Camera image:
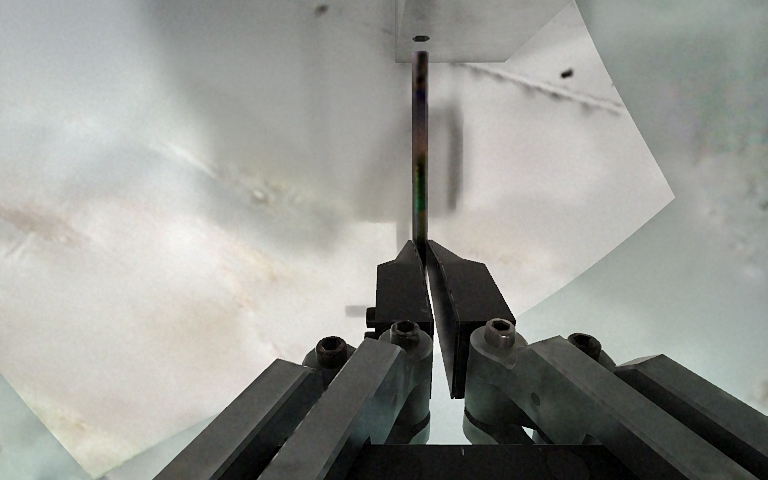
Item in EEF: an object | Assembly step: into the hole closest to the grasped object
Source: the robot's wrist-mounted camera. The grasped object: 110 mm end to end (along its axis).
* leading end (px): [420, 52]
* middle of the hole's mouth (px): [421, 38]
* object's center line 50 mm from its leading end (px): [419, 209]
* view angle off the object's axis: 75°
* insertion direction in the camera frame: [-0.01, -0.99, -0.16]
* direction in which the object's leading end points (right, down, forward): [-0.02, -0.98, -0.19]
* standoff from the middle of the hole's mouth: 5 mm
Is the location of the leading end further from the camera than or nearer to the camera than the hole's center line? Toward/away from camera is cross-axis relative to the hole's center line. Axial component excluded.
nearer
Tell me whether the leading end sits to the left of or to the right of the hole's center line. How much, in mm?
0 mm
